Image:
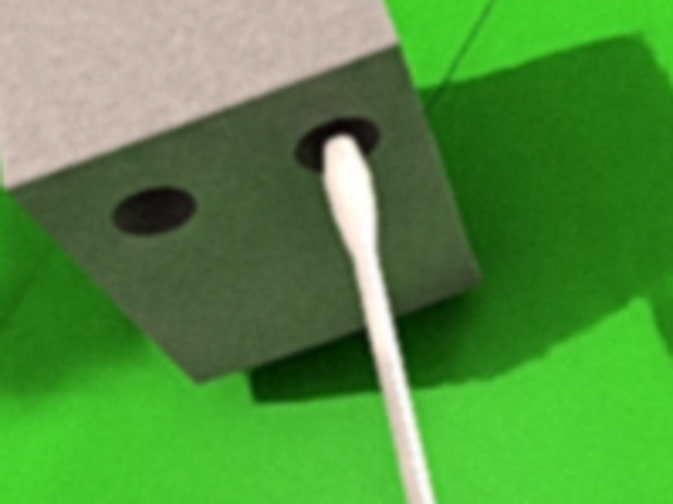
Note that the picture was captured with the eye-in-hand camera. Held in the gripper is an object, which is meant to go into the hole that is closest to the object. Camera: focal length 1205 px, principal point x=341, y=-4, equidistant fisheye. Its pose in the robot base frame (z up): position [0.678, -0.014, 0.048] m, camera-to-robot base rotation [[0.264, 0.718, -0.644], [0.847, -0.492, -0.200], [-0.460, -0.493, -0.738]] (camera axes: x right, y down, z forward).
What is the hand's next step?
Swing the object's rear end 5 deg right and 5 deg away from the camera, pivoting on its leading end. Shift the object 4 mm away from the camera. Then guide it straight in.

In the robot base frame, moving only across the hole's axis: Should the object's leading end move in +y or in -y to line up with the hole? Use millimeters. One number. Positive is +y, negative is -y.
-2

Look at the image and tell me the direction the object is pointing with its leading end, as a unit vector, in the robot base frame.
[-0.99, 0.05, -0.10]

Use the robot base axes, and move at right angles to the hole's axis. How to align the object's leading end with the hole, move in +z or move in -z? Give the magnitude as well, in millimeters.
-z, 4 mm

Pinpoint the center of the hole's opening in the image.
x=337, y=145

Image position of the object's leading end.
x=338, y=138

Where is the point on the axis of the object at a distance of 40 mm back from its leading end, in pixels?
x=412, y=467

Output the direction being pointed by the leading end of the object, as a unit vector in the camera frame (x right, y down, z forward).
[-0.17, -0.69, 0.71]

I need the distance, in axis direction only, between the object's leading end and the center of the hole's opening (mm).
2 mm

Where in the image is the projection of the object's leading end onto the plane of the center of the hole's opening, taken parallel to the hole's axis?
x=334, y=126
